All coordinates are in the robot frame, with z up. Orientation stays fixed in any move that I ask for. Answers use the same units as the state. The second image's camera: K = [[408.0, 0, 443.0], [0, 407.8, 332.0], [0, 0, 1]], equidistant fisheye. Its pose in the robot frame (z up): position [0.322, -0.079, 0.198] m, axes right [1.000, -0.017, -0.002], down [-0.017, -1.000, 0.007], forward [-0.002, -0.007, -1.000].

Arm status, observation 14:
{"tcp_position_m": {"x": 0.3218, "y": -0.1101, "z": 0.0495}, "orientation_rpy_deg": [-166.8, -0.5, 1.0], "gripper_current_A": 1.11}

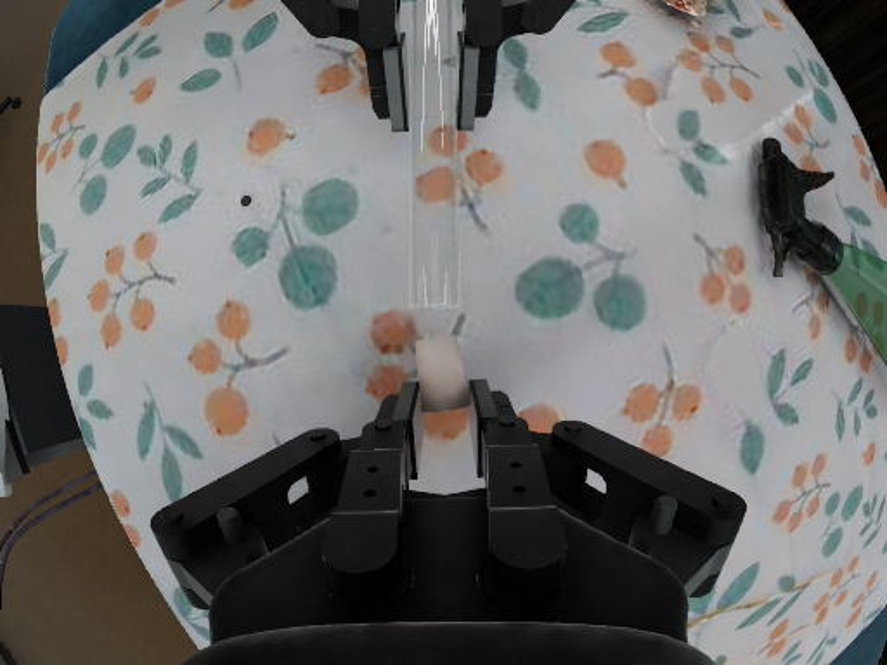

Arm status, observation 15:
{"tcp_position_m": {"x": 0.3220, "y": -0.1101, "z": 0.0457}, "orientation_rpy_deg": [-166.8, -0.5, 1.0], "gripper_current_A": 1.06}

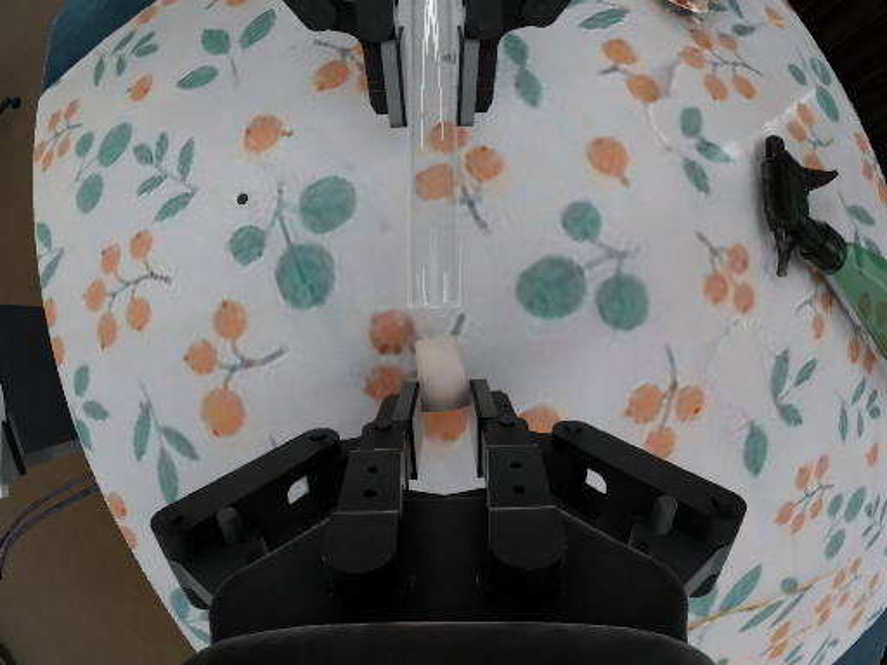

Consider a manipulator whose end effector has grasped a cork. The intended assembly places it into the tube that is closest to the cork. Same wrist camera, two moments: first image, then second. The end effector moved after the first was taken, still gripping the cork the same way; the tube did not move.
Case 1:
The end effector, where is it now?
{"x": 0.3220, "y": -0.1101, "z": 0.0457}

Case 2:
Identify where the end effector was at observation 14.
{"x": 0.3218, "y": -0.1101, "z": 0.0495}
